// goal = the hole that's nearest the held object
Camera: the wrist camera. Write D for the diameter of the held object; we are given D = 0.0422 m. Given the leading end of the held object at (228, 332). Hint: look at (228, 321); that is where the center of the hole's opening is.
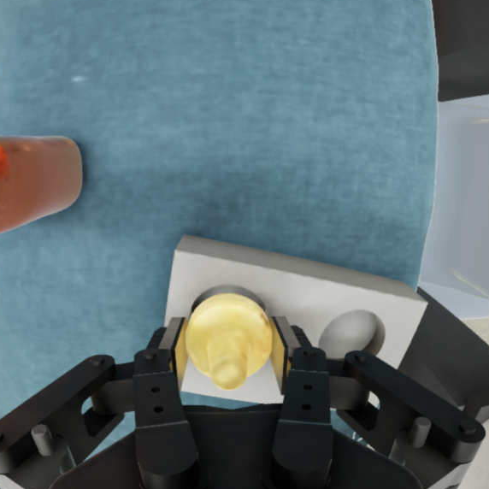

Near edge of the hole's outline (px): (228, 284)
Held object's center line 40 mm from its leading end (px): (229, 367)
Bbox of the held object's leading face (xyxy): [188, 292, 269, 369]
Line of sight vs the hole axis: 29 degrees
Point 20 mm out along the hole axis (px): (227, 341)
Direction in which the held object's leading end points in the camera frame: [-0.02, -0.18, 0.98]
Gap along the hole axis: 11.3 mm
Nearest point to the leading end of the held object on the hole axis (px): (227, 332)
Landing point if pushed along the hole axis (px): (228, 322)

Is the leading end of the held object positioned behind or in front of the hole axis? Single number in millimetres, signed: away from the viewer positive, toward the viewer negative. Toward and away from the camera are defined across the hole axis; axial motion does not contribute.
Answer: 0.1

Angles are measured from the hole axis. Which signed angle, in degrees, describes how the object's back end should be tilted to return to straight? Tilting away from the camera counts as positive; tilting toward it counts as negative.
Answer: +11°

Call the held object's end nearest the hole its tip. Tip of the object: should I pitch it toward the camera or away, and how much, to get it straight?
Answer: Toward, 11°
